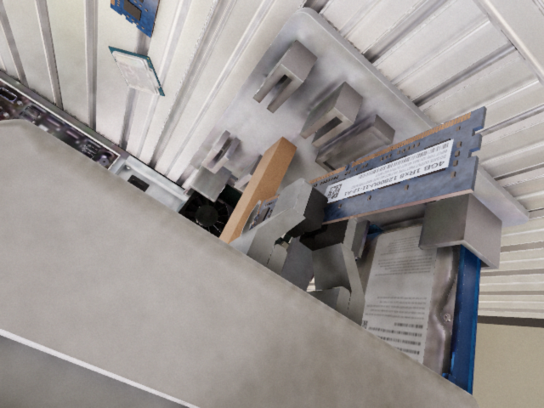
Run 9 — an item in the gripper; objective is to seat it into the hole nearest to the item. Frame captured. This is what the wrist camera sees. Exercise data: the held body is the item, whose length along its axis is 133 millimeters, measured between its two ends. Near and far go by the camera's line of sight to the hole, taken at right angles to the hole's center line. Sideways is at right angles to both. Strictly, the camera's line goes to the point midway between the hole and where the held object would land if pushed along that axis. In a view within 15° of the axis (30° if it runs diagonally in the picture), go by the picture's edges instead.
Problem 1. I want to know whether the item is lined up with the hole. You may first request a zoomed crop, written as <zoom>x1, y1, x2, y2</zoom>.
<zoom>190, 100, 370, 280</zoom>
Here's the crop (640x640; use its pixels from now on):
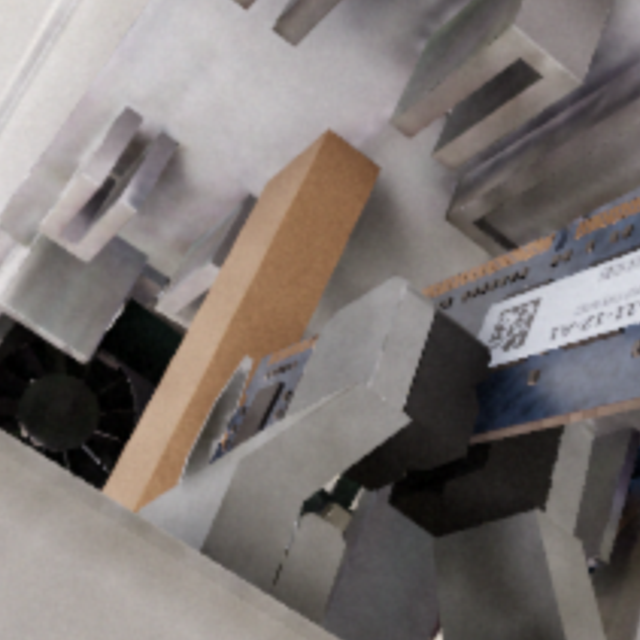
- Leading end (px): (230, 428)
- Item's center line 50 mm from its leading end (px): (392, 374)
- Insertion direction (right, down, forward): [-0.48, 0.26, 0.84]
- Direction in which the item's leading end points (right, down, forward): [-0.50, 0.19, 0.85]
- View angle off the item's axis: 28.1°
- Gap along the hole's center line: 10.6 mm
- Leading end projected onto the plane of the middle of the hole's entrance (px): (206, 440)

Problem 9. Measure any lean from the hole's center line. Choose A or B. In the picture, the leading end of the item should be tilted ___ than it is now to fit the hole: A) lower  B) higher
A

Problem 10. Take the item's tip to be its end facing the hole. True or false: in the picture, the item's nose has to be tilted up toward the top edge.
False

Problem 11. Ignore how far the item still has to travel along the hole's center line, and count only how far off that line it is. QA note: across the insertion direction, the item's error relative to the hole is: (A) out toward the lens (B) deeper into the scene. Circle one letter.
A

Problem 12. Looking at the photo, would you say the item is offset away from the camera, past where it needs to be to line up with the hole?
No
